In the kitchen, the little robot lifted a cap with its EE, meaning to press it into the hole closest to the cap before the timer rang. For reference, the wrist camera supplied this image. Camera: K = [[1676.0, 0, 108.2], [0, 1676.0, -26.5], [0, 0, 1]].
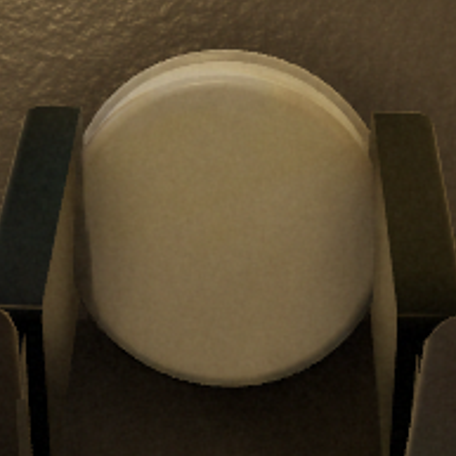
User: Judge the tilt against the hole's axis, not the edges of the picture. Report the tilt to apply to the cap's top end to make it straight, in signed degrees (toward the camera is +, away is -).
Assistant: -25.0°

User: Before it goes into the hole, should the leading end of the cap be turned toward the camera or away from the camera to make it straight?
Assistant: toward

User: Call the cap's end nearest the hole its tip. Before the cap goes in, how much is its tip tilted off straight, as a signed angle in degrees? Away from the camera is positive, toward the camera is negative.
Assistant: +25.0°
